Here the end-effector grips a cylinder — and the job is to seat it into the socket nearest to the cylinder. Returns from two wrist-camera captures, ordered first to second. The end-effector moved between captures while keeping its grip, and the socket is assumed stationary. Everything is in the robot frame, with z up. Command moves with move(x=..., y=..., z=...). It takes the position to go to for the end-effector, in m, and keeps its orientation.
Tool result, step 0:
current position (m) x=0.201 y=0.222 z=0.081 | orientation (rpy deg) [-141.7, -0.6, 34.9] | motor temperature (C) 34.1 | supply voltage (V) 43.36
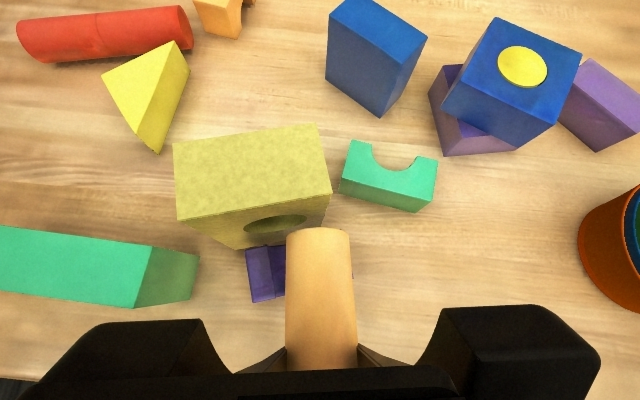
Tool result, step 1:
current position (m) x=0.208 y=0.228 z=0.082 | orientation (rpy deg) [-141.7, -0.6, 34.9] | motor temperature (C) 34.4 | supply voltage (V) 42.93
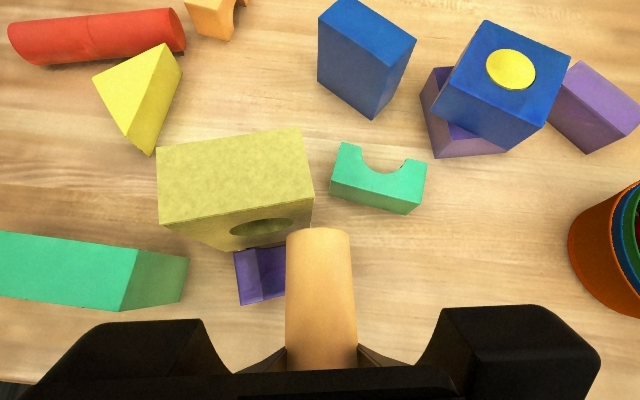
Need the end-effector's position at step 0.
x=0.201 y=0.222 z=0.081
